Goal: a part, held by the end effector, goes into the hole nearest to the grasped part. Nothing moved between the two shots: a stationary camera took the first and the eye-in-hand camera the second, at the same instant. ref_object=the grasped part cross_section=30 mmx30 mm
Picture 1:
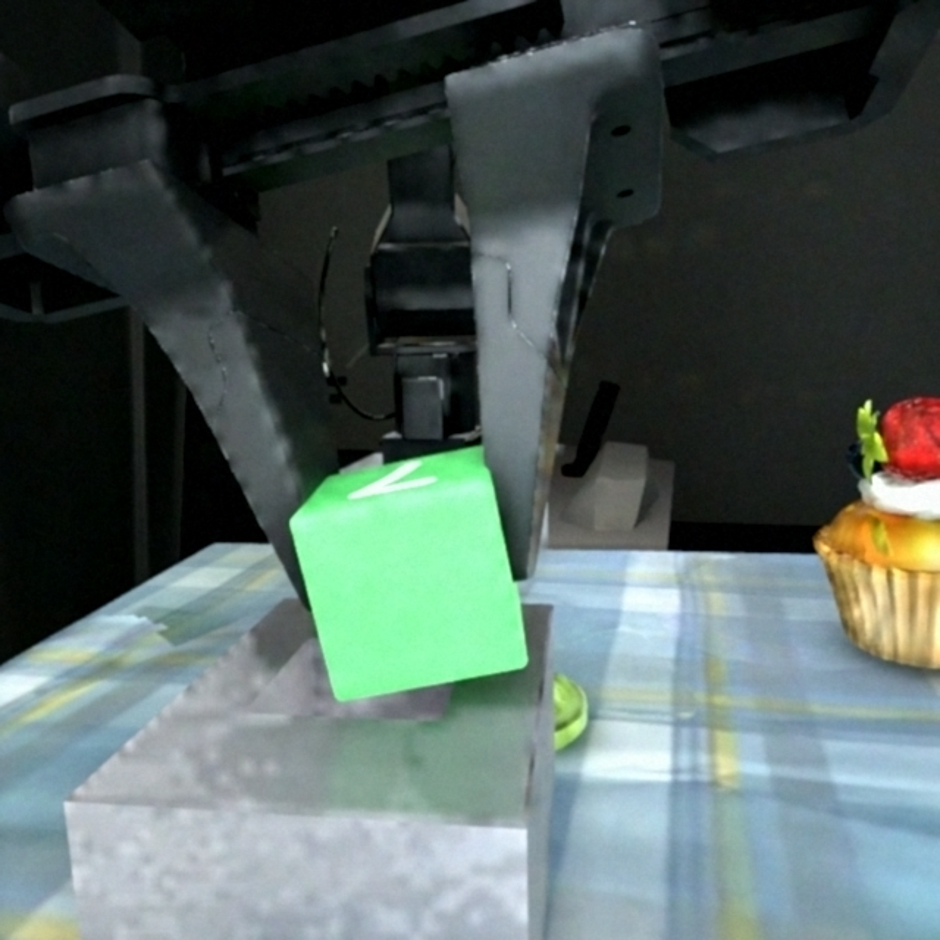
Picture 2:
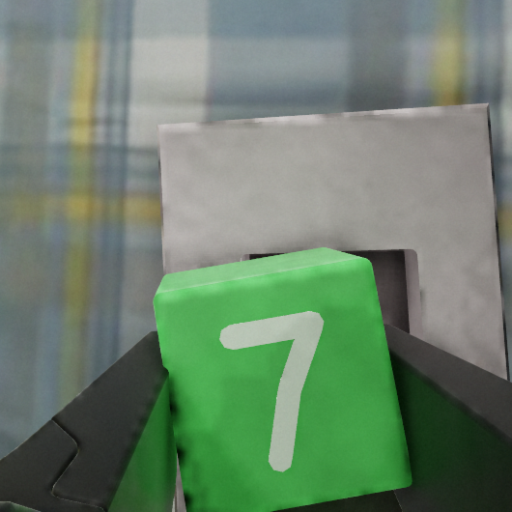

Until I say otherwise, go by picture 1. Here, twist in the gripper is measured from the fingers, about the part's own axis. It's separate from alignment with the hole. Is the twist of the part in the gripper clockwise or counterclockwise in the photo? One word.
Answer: counterclockwise
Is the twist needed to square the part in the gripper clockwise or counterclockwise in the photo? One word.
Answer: clockwise
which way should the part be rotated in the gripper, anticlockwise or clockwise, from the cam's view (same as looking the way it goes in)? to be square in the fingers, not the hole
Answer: clockwise
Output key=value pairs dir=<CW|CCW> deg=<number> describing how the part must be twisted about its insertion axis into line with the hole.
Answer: dir=CW deg=7
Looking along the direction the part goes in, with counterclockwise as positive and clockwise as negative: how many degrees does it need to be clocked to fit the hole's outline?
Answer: -7°
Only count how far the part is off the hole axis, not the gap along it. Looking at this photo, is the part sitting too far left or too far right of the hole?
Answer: It's sitting too far right.
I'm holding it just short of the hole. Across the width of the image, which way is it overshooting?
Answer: To the right.
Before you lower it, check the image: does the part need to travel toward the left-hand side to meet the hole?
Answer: Yes
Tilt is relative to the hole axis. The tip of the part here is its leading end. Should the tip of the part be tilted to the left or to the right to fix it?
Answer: The tip should be tilted to the left.
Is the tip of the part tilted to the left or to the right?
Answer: The tip is tilted to the right.
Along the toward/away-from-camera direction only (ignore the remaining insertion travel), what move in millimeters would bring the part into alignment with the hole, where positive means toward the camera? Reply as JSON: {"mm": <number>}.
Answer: {"mm": -3.4}
